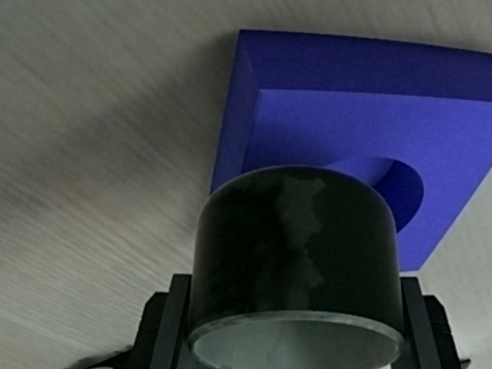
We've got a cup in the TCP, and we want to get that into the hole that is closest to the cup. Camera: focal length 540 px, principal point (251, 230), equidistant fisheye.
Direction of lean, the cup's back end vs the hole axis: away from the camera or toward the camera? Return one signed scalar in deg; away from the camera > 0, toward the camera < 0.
1.1
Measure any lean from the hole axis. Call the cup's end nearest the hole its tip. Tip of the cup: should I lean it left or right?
Left.
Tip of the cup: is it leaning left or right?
Right.
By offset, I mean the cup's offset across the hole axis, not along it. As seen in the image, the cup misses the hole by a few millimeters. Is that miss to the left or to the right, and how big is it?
To the left, 15 mm
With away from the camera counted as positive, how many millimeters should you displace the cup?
32 mm
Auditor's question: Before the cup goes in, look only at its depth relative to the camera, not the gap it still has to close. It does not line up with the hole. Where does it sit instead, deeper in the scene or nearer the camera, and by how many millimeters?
Nearer the camera, 32 mm
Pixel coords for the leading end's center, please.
(295, 213)
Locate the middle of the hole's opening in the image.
(345, 215)
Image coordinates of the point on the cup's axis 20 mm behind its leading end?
(295, 273)
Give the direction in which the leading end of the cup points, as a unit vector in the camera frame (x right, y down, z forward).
[0.04, -0.86, 0.51]
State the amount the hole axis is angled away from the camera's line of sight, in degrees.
56.5
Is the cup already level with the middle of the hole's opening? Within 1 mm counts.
no
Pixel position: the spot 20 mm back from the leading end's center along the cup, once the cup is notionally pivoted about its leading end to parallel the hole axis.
(312, 269)
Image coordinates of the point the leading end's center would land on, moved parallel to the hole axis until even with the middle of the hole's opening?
(284, 177)
